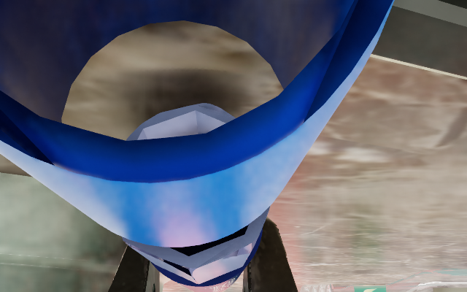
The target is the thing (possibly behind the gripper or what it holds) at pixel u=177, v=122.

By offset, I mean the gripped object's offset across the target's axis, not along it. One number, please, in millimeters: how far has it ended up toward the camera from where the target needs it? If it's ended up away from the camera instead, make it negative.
+2.4 mm
